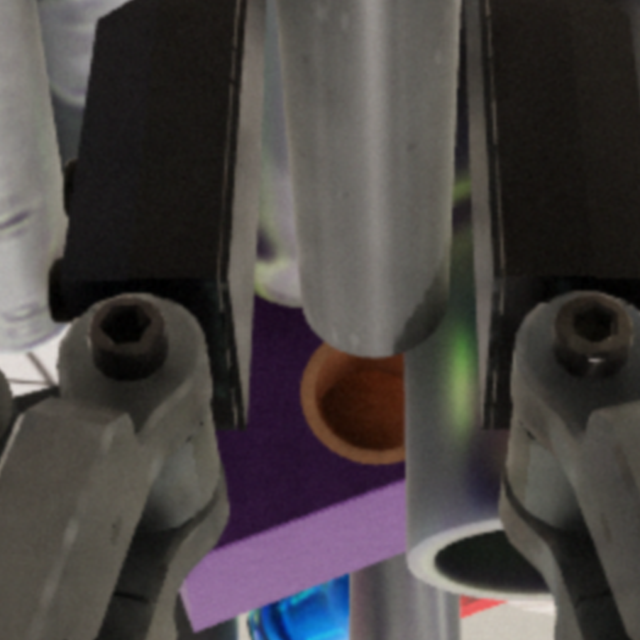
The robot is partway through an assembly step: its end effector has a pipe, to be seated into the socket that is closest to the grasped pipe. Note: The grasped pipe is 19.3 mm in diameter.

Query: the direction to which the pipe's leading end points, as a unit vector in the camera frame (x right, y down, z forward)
[0.02, 0.60, 0.80]
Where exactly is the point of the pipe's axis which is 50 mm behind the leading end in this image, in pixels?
[369, 47]
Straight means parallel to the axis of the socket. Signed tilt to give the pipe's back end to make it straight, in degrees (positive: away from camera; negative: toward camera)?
-5°
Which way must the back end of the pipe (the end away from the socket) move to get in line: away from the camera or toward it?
Toward it
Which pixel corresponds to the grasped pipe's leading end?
[374, 295]
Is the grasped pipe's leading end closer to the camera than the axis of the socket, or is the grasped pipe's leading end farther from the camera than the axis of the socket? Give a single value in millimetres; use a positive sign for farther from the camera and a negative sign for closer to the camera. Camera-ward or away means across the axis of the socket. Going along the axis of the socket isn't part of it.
-12.2
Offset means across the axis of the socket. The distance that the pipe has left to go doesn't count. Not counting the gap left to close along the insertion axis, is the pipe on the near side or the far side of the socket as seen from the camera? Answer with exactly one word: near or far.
near
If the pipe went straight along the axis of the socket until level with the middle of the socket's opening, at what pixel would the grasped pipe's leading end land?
[357, 461]
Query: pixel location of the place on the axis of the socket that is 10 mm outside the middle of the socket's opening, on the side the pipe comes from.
[379, 367]
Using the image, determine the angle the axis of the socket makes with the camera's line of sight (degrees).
23°
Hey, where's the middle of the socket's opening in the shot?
[376, 392]
